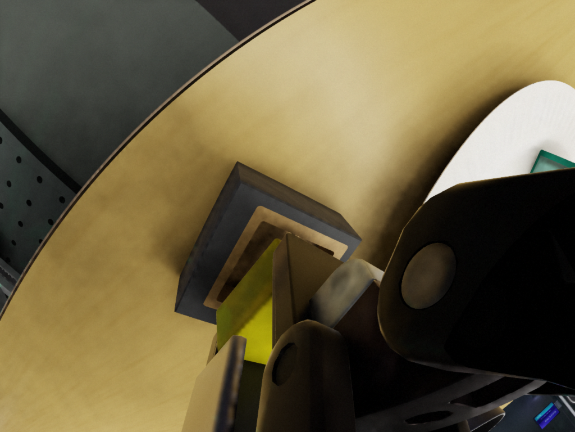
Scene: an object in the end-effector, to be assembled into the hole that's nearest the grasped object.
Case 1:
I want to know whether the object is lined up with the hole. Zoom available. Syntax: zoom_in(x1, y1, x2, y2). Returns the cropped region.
zoom_in(180, 170, 370, 360)
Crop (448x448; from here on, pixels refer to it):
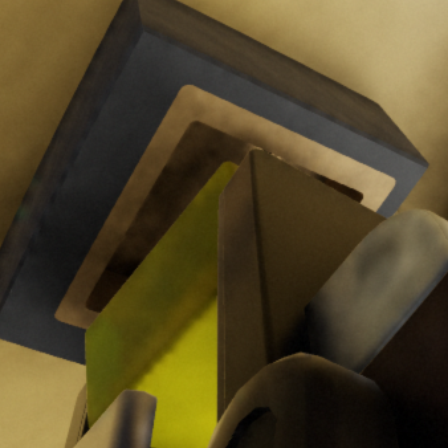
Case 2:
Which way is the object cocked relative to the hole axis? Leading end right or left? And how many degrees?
0 deg
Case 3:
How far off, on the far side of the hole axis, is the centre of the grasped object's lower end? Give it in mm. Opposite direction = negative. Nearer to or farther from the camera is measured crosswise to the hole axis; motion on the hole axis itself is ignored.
2
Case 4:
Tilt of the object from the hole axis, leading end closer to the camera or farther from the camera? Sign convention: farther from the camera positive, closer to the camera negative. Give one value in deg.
0
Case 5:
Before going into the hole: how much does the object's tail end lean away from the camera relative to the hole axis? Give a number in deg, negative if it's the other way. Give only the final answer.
0
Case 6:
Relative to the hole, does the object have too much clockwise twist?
Yes.
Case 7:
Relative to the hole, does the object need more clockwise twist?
No.
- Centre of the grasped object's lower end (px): (231, 291)
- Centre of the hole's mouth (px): (222, 254)
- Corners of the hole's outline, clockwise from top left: (192, 118), (366, 194), (245, 355), (82, 307)
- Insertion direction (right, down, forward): [-0.21, -0.43, 0.88]
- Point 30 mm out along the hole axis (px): (273, 430)
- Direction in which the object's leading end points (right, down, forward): [-0.20, -0.43, 0.88]
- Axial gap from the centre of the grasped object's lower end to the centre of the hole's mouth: 5 mm
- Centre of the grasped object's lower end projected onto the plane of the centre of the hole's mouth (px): (224, 265)
